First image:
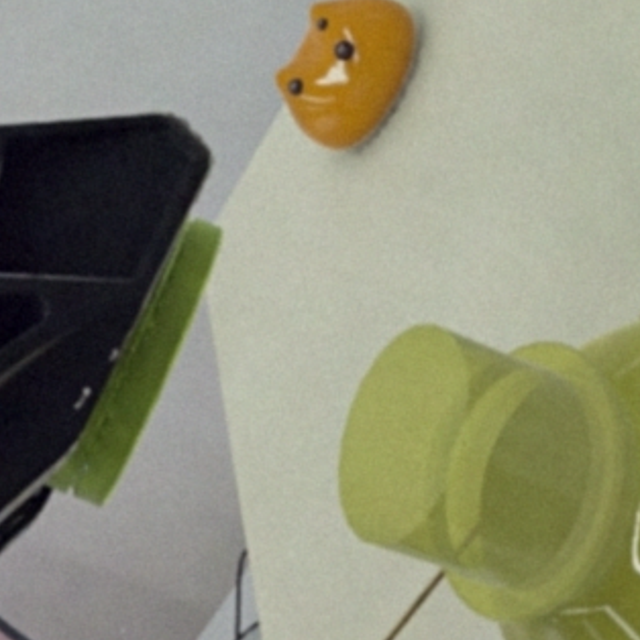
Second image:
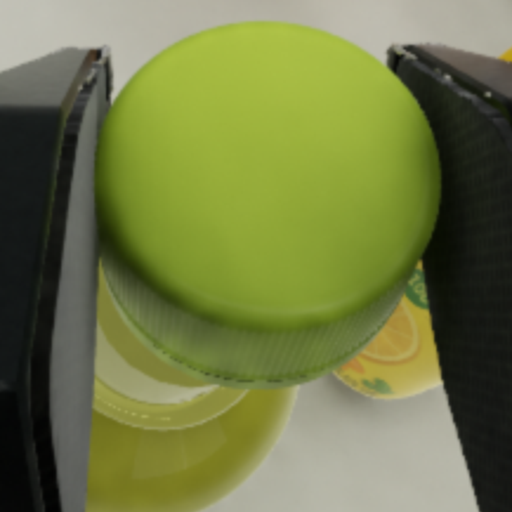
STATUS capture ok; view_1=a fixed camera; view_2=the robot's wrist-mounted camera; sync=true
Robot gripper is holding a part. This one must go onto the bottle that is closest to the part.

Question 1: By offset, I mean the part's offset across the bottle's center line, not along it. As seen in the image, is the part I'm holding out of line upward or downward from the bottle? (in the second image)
downward

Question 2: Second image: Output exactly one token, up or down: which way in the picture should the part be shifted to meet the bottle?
up

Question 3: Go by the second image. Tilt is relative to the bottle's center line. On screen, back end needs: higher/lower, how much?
Lower, 8°

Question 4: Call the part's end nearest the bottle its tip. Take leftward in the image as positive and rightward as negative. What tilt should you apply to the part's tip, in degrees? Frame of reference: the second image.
13°

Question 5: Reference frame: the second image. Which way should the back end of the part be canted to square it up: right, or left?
It should be canted right.
